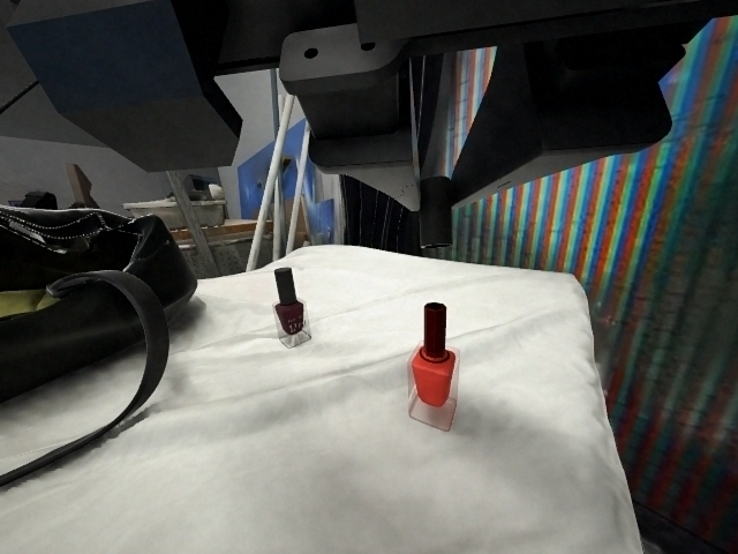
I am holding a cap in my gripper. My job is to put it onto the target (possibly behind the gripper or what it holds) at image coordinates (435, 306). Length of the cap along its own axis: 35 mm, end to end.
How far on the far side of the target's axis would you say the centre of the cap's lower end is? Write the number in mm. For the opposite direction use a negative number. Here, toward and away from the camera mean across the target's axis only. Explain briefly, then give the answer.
Bottom at (436, 246), target at (435, 306)
Gap along the axis ≈ 35.1 mm
Pushed straight on, it lands at (435, 306)
Its miss has a component of 0.4 px further from the camera
Scale that way ≈ 0.72 px/mm
Offset = 0.4 / 0.72 = 0.6 mm
Answer: 0.6
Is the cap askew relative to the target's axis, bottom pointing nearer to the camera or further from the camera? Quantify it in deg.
Nearer, 17°
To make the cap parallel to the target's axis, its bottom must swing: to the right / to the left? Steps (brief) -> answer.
Bottom at (436, 246)
30 mm back along its center line: (434, 190)
If it were straight, that would be at (437, 186)
The difference has a component of 3.6 px to the left
At about 2.01 px/mm, that's 3.6 / 2.01 = 1.8 mm
Its top leans asin(1.8 / 30) = 3° that way, so its bottom points to the right
Answer: Left
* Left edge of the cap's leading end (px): (420, 247)
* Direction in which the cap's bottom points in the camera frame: [0.04, 1.00, 0.00]
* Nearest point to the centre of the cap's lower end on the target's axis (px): (436, 246)
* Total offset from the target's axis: 0.6 mm
